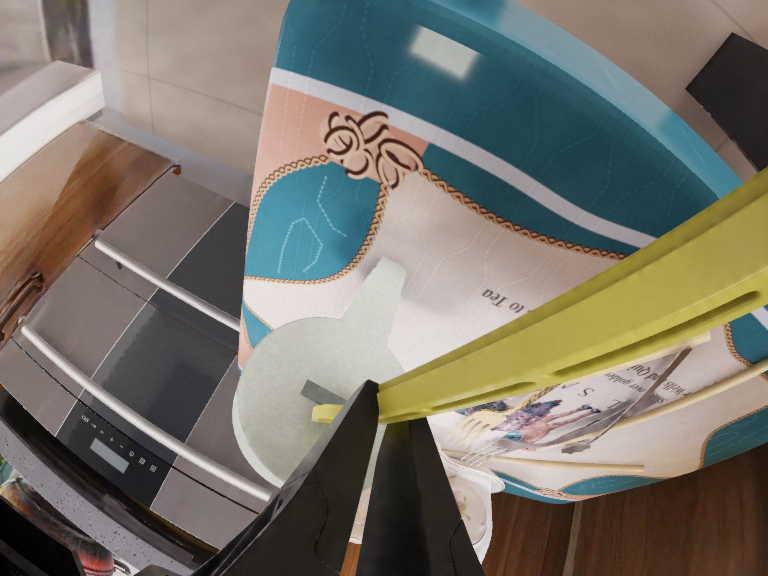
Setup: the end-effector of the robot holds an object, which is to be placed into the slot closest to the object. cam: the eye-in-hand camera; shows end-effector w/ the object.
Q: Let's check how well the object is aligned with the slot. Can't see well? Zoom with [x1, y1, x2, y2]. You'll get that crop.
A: [280, 290, 490, 500]
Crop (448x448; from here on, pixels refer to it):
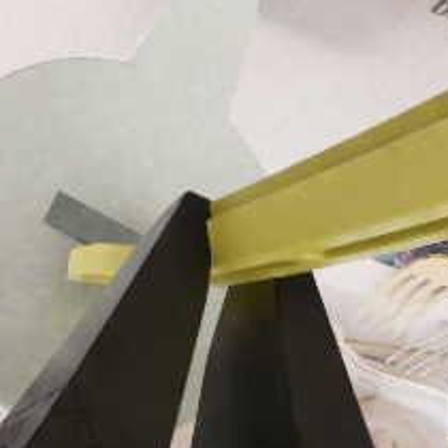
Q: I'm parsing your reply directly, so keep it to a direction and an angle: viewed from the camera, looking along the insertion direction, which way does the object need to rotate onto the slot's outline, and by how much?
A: clockwise 18°
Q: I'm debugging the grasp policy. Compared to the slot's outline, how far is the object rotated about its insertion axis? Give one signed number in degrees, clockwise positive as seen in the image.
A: -18°
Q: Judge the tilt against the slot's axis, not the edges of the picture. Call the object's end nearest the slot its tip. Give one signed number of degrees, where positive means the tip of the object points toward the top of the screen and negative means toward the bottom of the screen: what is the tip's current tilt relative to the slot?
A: 6
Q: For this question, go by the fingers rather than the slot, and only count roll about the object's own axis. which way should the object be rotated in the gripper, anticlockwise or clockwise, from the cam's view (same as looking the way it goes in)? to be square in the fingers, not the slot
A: clockwise
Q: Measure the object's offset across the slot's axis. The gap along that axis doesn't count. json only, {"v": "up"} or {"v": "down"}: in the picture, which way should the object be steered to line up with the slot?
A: {"v": "up"}
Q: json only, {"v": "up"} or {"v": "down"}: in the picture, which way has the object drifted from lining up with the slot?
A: {"v": "down"}
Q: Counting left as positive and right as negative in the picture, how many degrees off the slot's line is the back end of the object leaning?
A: 2°
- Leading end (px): [123, 276]
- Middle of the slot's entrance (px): [112, 239]
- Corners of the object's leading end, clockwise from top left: [68, 254], [179, 272], [177, 296], [65, 279]
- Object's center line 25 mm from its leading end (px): [169, 263]
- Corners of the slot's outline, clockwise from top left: [58, 189], [179, 254], [166, 286], [42, 221]
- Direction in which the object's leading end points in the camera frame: [-0.38, 0.39, 0.84]
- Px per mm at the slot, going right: 5.3
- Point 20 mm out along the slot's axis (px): [150, 211]
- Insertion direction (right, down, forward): [-0.42, 0.48, 0.77]
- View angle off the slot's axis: 22°
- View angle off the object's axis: 16°
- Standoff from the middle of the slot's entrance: 0.002 m
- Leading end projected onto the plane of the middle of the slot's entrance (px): [119, 278]
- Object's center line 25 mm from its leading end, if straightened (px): [176, 246]
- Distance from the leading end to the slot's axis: 0.007 m
